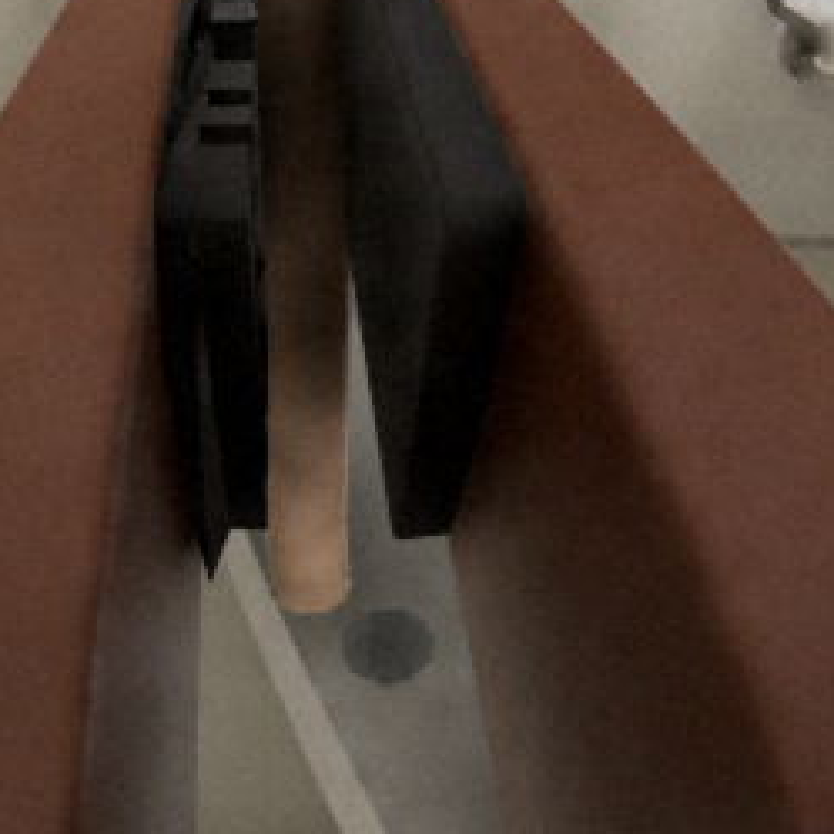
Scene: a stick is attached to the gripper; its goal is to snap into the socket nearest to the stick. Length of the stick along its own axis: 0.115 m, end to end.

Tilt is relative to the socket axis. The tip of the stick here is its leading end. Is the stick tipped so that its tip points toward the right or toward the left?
Its tip points toward the right.

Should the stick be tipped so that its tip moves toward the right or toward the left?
Its tip should move toward the left.

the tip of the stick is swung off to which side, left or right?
right

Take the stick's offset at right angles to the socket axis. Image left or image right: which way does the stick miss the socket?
Image left

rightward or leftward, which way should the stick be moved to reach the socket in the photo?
rightward

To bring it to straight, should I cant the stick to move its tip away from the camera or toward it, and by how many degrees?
Tip away from the camera, 15°

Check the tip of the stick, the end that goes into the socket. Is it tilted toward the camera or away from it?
Toward the camera

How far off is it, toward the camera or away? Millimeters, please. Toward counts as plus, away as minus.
-3.1 mm
